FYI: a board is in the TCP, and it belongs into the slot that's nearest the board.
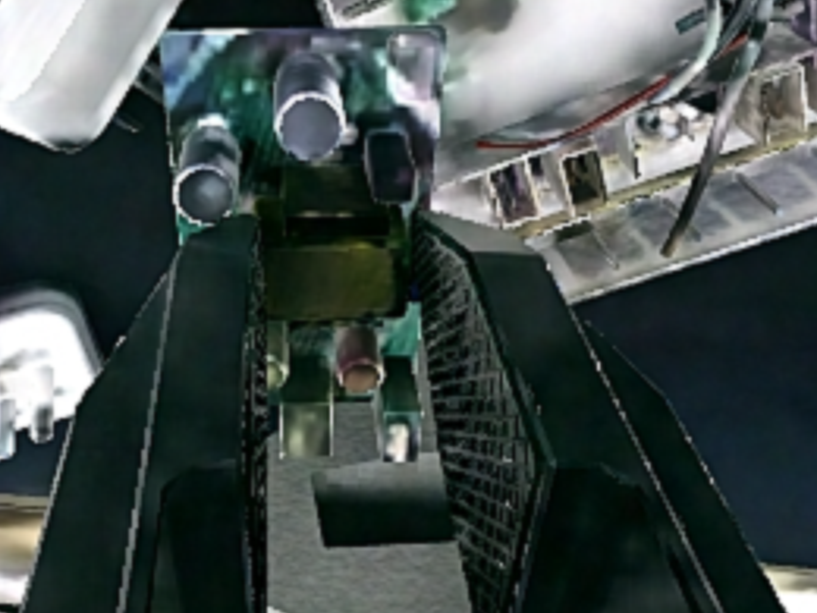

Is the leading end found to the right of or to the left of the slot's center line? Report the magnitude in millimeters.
Left, 18.7 mm
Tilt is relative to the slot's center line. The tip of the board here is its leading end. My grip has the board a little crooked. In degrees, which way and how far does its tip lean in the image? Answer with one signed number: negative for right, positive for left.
6.1°
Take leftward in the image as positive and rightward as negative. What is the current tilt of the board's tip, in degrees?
6.1°
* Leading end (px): x=306, y=431
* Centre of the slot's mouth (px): x=430, y=496
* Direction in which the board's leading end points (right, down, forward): [0.01, 0.85, 0.53]
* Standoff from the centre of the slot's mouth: 16.1 mm
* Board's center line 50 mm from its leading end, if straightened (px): x=263, y=140
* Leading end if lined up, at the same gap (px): x=427, y=425
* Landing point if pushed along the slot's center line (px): x=316, y=500
